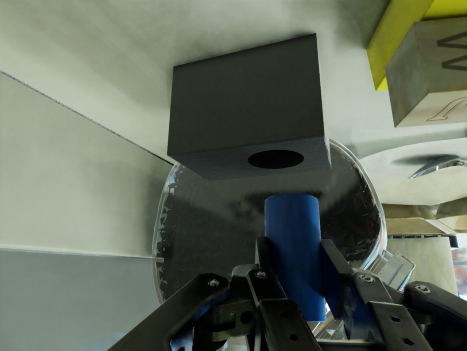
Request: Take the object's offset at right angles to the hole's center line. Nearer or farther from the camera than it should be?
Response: farther
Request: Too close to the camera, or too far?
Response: Too far.
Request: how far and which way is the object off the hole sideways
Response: 8 mm right
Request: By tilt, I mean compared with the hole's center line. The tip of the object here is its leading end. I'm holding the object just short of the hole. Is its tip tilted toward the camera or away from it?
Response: Away from the camera.
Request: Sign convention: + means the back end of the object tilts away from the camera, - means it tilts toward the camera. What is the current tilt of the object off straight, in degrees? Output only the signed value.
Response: -4
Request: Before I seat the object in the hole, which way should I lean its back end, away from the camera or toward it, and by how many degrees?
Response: Away from the camera, by 4 degrees.
